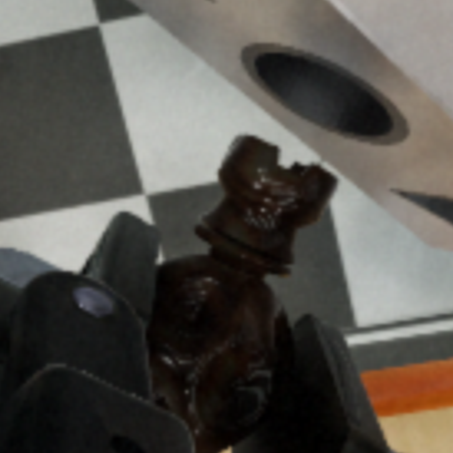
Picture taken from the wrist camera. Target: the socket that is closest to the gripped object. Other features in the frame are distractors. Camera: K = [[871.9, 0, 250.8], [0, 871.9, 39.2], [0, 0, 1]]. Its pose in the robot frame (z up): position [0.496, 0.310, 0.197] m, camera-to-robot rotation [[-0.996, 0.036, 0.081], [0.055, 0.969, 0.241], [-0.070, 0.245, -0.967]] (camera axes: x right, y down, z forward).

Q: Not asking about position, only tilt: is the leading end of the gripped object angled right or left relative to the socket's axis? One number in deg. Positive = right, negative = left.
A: -3
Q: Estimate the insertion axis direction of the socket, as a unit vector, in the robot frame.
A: [-0.46, -0.68, -0.58]
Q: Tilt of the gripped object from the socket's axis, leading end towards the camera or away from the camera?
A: towards
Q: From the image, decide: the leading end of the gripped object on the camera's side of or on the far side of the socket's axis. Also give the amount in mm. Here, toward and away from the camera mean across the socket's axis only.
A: far side, 1.6 mm
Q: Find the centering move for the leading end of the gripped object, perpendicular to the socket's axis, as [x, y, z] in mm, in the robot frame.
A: [-0.7, -0.7, 1.4]
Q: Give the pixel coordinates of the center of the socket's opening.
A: [322, 96]
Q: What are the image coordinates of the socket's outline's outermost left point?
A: [254, 61]
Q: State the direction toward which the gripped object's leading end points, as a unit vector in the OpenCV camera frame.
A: [0.42, -0.89, 0.18]
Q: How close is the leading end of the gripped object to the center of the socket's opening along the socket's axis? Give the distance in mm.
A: 9.6 mm
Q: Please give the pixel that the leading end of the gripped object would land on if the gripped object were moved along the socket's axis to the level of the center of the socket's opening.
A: [317, 98]
